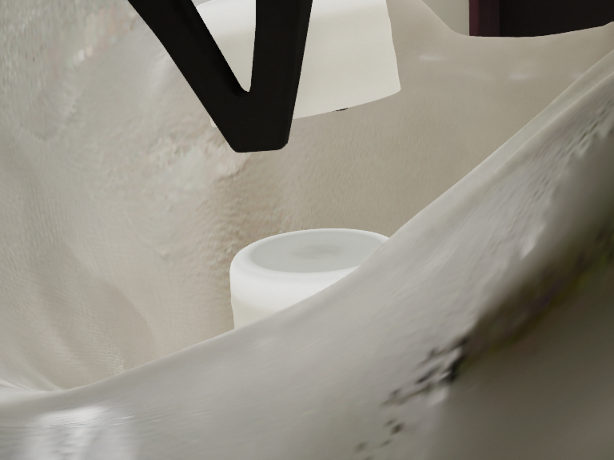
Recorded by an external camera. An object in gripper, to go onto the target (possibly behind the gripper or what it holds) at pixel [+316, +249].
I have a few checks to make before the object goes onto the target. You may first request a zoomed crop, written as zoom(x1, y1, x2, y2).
zoom(160, 40, 470, 350)
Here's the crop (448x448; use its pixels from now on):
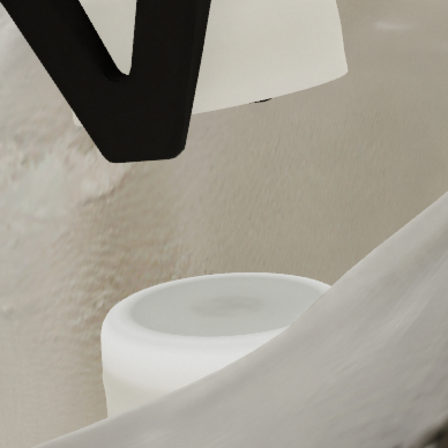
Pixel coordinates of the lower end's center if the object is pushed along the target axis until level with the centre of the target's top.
(225, 302)
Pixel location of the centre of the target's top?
(225, 303)
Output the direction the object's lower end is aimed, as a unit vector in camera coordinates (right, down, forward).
[0.19, 0.95, 0.25]
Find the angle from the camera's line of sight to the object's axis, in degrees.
84.5 degrees
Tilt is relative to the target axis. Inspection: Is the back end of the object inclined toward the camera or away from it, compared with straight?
The back end is inclined 1.5° away from the camera.
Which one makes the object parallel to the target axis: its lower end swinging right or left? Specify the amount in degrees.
left, 6.3 degrees
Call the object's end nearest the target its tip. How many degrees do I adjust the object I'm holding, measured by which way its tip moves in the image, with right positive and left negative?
-6.3°
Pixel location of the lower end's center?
(210, 95)
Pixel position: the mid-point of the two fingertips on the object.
(200, 128)
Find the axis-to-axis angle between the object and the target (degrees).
6.5 degrees
